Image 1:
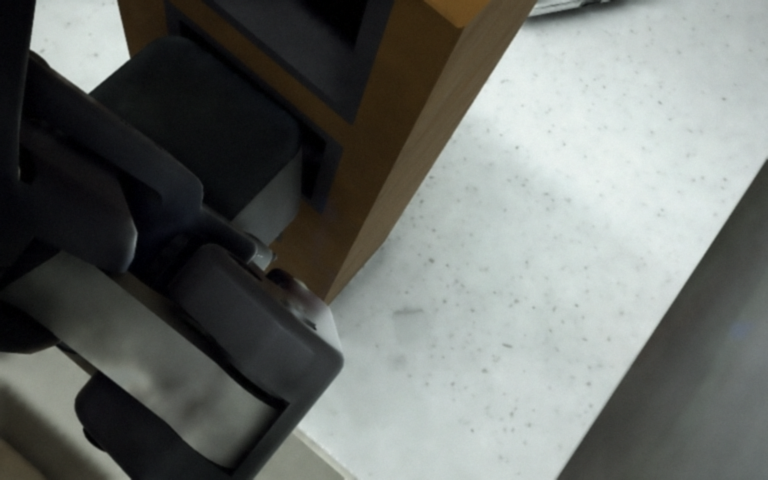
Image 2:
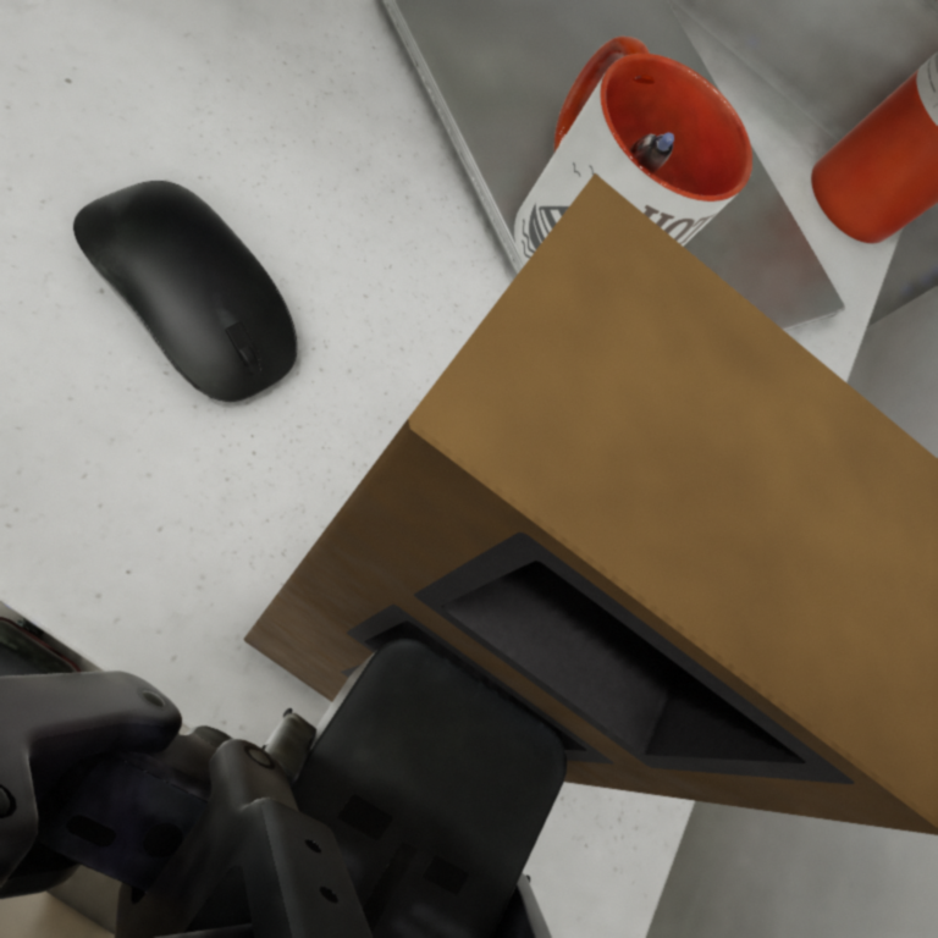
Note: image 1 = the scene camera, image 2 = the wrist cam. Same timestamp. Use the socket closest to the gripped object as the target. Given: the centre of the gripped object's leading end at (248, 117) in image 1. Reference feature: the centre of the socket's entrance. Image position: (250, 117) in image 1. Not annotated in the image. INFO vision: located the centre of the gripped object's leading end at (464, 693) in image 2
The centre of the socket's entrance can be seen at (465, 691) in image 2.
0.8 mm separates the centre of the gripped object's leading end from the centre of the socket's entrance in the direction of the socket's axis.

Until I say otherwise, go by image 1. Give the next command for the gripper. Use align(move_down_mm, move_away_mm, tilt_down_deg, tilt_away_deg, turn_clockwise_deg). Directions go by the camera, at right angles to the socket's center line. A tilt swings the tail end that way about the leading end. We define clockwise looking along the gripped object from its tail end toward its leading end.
align(0.2, 0.4, 0, 0, 5)
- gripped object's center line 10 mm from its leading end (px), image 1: (222, 142)
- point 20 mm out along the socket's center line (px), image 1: (199, 166)
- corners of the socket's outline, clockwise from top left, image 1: (178, 17), (327, 142), (310, 200), (187, 96)
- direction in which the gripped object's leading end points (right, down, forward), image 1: [0.62, -0.70, 0.36]
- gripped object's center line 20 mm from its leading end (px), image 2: (419, 772)
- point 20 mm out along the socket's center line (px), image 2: (421, 769)
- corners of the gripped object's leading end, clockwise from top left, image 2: (379, 657), (413, 631), (568, 738), (506, 744)
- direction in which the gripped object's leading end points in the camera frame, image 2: [0.50, -0.73, 0.47]
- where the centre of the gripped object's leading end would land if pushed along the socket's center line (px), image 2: (466, 690)
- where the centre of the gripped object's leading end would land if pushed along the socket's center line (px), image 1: (250, 116)
